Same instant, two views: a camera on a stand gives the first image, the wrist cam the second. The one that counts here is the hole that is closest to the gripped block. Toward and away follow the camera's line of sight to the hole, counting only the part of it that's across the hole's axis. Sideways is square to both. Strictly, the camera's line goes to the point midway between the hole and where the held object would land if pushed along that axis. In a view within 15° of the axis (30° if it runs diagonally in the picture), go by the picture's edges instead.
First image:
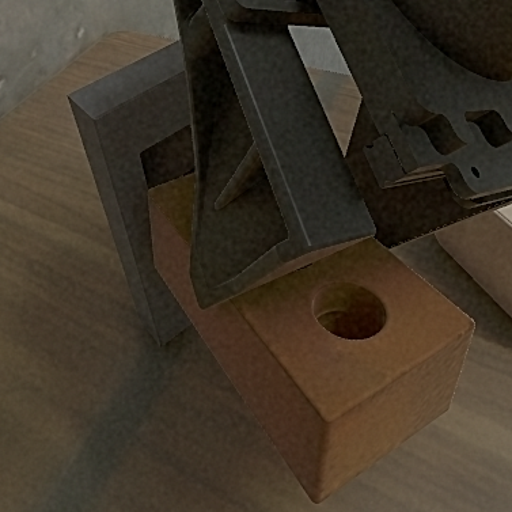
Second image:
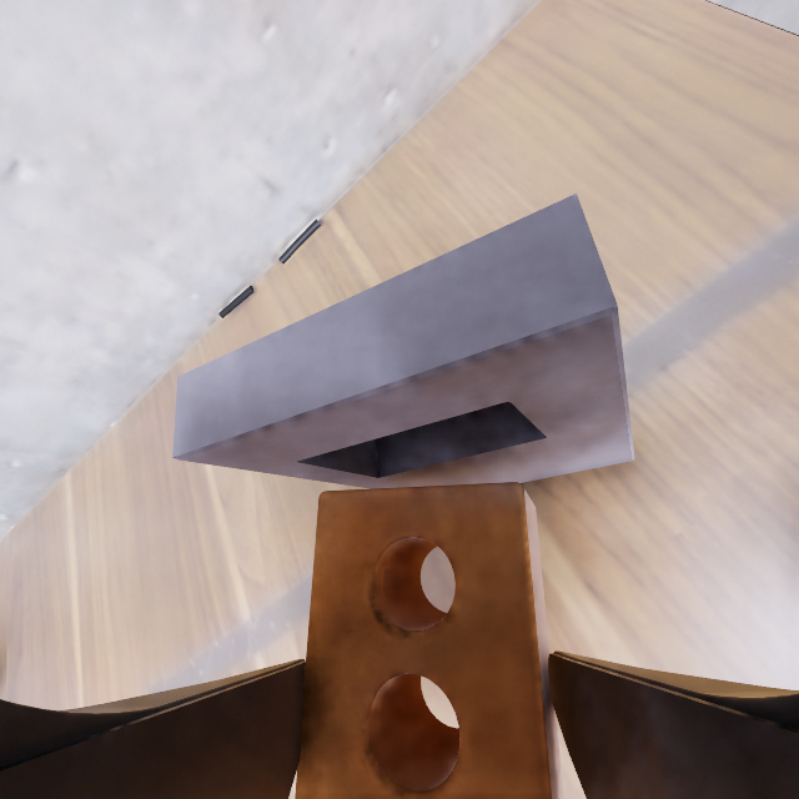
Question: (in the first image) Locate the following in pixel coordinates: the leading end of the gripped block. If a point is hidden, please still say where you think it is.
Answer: (209, 204)

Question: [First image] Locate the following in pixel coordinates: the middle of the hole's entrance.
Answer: (203, 156)

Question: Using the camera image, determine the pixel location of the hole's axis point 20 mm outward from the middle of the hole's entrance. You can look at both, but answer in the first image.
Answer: (234, 181)

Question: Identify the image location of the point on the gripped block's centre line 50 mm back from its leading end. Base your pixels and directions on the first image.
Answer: (283, 287)

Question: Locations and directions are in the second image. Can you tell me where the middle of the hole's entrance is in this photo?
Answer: (427, 449)

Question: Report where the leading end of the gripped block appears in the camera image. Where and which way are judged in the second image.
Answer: (433, 496)

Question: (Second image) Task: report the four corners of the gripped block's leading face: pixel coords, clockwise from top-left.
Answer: (318, 490), (522, 480), (535, 502), (375, 507)

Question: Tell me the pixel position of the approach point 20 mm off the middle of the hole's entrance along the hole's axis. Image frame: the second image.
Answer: (439, 528)

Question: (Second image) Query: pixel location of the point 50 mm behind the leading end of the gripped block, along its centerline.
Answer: (436, 701)

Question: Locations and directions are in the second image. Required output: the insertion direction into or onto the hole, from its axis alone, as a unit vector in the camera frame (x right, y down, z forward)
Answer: [-0.13, -0.93, 0.36]

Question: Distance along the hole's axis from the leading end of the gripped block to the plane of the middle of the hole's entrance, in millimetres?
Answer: 10 mm

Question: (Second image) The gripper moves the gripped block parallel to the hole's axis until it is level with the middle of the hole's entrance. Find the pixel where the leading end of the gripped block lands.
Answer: (428, 462)

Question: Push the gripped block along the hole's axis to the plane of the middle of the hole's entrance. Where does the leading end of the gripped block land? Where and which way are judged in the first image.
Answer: (194, 192)

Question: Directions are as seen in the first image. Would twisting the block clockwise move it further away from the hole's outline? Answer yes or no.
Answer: Yes

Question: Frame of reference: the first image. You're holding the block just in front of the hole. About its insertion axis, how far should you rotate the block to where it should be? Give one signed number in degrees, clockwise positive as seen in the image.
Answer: -8°

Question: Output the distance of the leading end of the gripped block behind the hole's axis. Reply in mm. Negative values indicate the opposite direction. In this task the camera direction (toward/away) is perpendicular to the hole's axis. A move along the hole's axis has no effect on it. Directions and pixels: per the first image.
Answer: +10

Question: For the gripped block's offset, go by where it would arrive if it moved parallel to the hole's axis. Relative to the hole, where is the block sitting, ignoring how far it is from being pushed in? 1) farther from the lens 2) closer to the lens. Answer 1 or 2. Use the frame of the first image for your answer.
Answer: 1

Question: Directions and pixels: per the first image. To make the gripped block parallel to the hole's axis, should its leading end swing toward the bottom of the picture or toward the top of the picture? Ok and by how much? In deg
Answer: down, 5°

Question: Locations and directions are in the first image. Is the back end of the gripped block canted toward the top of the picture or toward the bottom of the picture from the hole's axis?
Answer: down

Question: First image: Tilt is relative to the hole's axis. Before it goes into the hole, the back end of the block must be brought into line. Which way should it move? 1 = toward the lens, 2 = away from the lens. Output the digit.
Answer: 2

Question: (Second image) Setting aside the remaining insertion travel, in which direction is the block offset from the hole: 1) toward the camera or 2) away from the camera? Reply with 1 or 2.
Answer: 2

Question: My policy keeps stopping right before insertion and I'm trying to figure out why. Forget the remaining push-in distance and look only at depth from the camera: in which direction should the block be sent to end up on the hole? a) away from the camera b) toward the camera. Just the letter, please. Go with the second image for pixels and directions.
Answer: b
